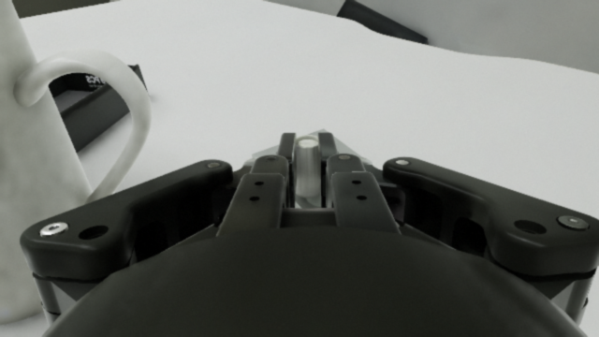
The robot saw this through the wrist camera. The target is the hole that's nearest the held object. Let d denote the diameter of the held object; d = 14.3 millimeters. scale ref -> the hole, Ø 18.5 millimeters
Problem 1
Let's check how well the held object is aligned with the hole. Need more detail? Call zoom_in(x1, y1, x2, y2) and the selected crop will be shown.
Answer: zoom_in(240, 110, 370, 240)
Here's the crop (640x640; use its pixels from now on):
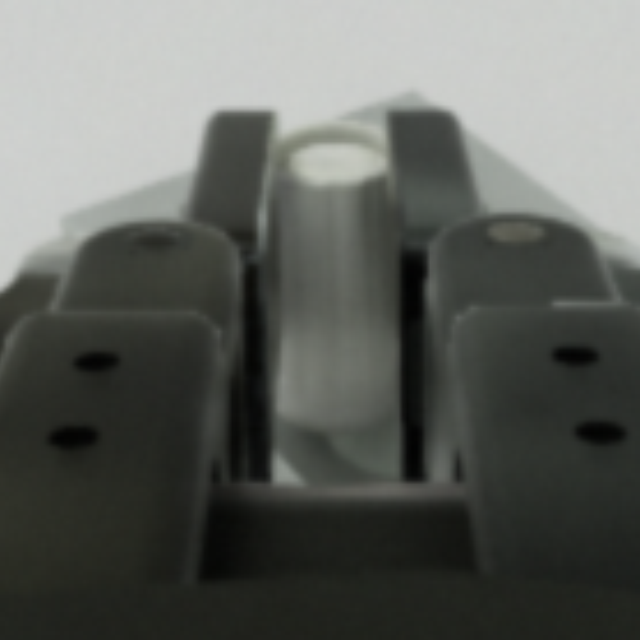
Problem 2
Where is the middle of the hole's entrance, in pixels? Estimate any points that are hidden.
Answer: (412, 415)
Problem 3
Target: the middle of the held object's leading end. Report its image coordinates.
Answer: (341, 395)
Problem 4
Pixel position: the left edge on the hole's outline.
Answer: (321, 416)
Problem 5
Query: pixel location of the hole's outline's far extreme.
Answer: (410, 357)
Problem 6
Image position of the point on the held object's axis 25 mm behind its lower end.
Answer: (333, 177)
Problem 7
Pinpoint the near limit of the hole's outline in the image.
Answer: (415, 479)
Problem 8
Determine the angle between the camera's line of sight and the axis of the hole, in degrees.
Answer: 48.8°
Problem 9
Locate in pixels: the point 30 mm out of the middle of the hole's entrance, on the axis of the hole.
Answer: (412, 165)
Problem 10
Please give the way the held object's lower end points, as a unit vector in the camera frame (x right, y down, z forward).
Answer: [0.04, 0.85, 0.52]
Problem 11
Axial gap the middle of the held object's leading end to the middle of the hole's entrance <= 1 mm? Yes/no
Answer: Yes
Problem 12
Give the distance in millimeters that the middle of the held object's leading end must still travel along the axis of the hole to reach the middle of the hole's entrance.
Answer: 0.7 mm
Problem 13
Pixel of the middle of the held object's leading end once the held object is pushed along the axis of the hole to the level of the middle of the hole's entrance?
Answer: (341, 400)
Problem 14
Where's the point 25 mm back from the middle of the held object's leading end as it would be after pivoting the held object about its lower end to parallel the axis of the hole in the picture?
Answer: (335, 191)
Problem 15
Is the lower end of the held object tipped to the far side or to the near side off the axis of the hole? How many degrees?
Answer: Near side, 5.7°
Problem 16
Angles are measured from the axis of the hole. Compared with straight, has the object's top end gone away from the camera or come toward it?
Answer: Away
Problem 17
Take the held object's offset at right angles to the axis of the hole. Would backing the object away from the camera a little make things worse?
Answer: Yes
